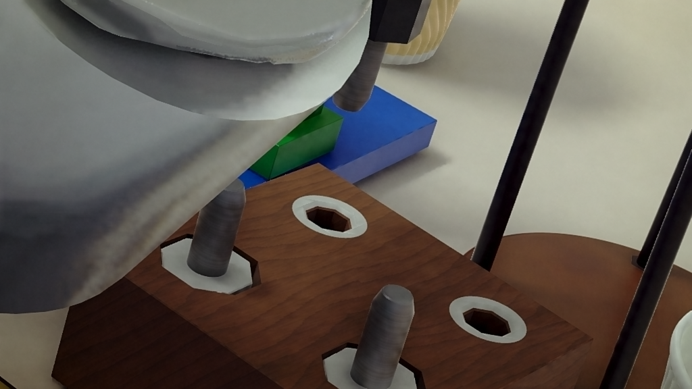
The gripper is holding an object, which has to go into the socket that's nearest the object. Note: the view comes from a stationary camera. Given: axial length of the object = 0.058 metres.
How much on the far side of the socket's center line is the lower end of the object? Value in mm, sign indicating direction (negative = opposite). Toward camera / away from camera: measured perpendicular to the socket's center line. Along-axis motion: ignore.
+3
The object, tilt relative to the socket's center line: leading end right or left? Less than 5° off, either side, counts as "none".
none
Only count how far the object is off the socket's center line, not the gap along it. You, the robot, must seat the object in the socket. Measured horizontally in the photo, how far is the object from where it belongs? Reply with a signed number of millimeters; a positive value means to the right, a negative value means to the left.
-5 mm
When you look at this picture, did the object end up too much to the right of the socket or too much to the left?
left
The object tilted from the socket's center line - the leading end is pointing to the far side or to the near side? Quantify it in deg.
0°
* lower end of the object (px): (346, 105)
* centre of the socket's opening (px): (329, 216)
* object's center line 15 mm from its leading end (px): (363, 53)
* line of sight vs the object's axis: 65°
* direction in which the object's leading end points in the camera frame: [-0.28, 0.84, 0.46]
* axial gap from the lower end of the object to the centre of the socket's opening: 30 mm
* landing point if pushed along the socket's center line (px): (314, 205)
